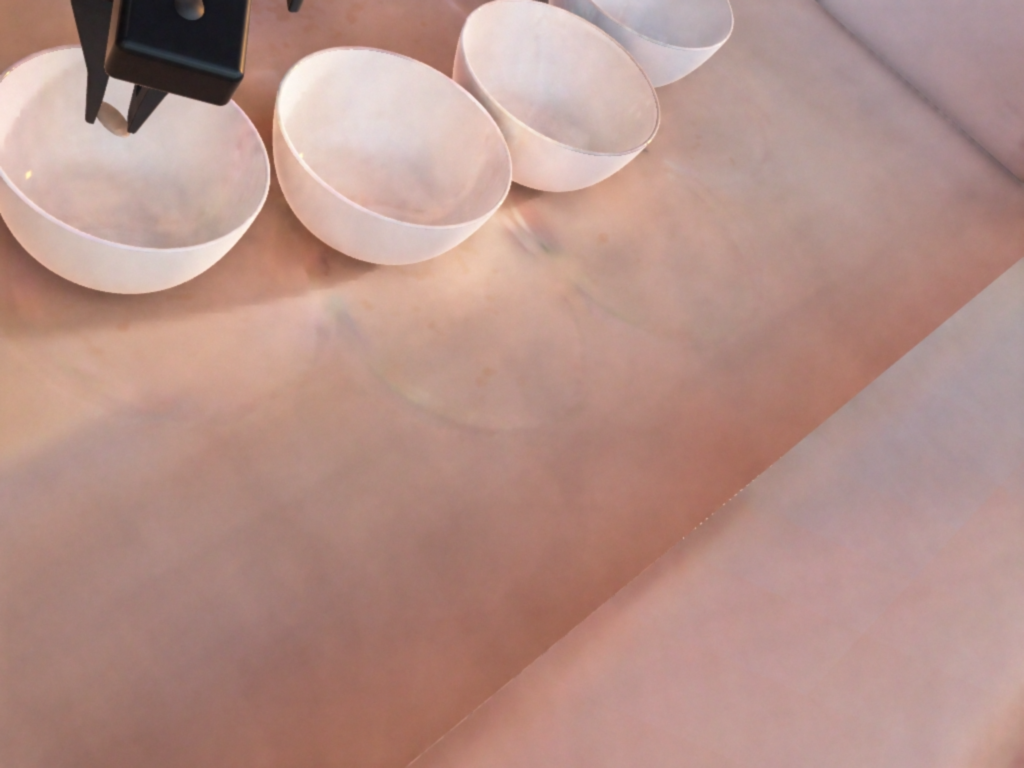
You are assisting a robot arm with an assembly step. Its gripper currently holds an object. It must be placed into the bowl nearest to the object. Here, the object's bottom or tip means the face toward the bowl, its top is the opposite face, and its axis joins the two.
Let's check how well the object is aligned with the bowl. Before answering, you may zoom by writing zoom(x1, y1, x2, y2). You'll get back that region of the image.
zoom(0, 0, 480, 480)
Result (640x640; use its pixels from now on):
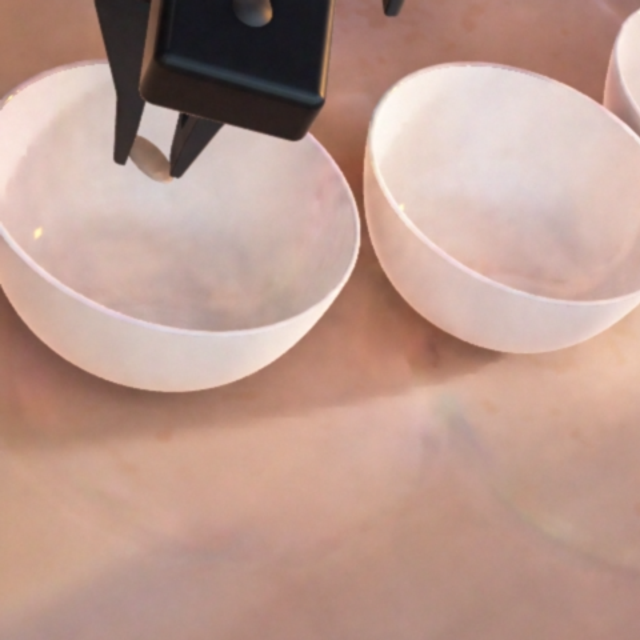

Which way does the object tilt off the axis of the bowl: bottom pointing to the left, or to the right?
Left

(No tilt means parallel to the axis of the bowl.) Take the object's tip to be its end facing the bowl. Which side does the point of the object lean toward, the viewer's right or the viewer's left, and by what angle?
The viewer's left, 7°

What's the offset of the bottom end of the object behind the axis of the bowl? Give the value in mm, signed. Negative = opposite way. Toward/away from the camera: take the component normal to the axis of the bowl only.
+5.6

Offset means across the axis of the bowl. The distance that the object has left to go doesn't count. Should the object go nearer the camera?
Yes

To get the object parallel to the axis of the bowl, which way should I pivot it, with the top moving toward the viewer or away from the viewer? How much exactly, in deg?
Toward, 1 deg
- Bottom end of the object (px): (147, 161)
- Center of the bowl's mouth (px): (176, 191)
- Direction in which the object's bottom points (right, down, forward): [-0.50, 0.57, 0.65]
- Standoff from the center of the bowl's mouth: 3.3 mm
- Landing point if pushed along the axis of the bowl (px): (145, 169)
